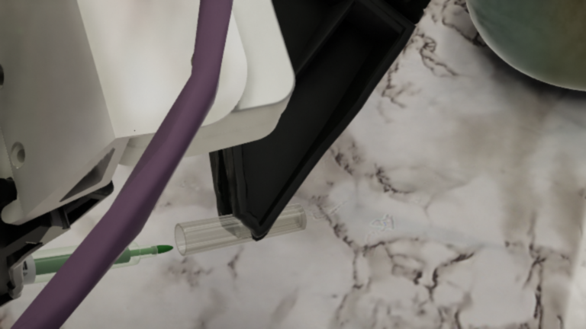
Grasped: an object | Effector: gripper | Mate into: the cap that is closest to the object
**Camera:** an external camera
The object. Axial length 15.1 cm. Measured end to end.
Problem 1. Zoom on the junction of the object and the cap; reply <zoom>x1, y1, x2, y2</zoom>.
<zoom>110, 190, 210, 290</zoom>
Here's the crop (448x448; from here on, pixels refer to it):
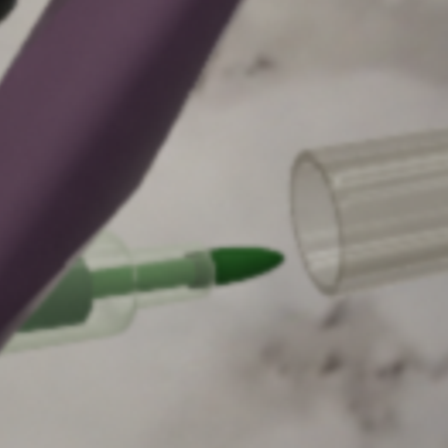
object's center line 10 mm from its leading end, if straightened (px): x=148, y=284
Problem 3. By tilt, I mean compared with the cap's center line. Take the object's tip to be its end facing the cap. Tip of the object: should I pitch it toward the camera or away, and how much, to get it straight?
Toward, 8°
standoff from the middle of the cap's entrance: 0.2 mm
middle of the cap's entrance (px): x=317, y=224
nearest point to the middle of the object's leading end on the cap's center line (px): x=314, y=224
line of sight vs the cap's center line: 71°
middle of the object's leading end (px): x=284, y=257
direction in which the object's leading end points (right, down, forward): [0.86, -0.11, 0.50]
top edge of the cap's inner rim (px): x=305, y=163
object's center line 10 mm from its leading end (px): x=155, y=276
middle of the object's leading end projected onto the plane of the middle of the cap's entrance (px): x=286, y=257
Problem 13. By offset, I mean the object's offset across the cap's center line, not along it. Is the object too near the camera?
No
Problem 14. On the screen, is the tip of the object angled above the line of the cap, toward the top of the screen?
No
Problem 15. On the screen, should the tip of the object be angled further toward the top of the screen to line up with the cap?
Yes
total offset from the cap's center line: 8.0 mm
